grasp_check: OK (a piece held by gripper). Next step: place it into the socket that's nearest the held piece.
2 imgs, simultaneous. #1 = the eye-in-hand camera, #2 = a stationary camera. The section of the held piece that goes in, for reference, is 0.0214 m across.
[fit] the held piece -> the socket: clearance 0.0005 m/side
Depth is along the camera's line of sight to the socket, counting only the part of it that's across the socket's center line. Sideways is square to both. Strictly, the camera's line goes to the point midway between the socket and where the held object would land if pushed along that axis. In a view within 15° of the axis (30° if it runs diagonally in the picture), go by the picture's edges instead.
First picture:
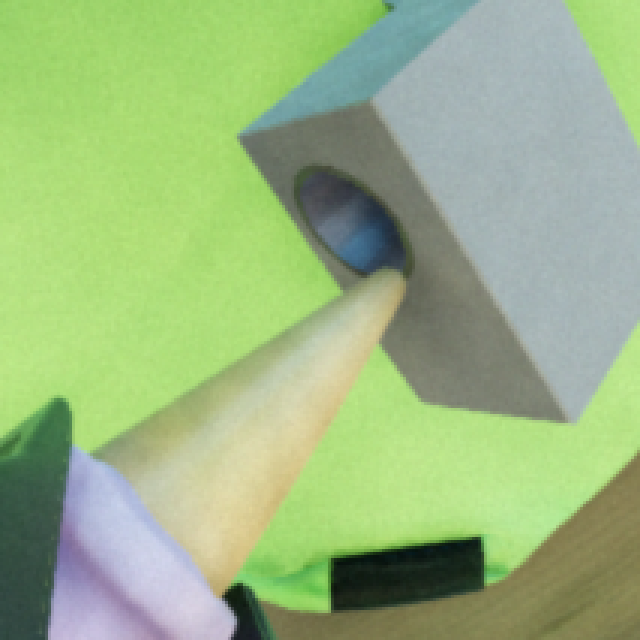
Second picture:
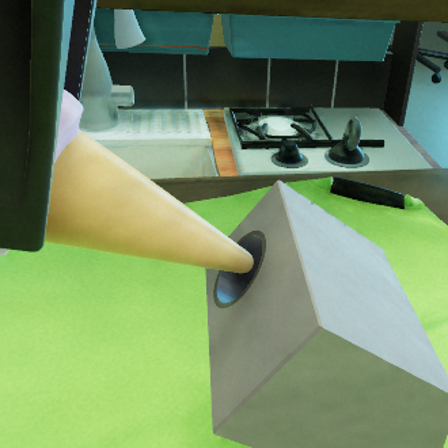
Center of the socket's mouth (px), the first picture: (351, 226)
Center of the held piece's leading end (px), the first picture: (398, 273)
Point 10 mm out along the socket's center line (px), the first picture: (313, 264)
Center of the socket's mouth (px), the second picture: (238, 268)
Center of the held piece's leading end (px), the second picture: (251, 265)
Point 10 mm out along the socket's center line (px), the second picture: (211, 253)
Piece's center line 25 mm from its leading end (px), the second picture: (170, 231)
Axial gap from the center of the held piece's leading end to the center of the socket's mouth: 2 mm
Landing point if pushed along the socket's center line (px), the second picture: (257, 269)
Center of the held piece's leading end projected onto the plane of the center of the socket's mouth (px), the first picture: (405, 265)
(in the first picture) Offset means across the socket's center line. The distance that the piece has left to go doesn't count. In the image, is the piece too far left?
No
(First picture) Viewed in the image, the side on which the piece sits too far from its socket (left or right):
Right
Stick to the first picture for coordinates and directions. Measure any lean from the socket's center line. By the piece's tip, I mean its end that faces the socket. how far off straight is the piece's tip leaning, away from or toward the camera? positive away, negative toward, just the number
-5.5°
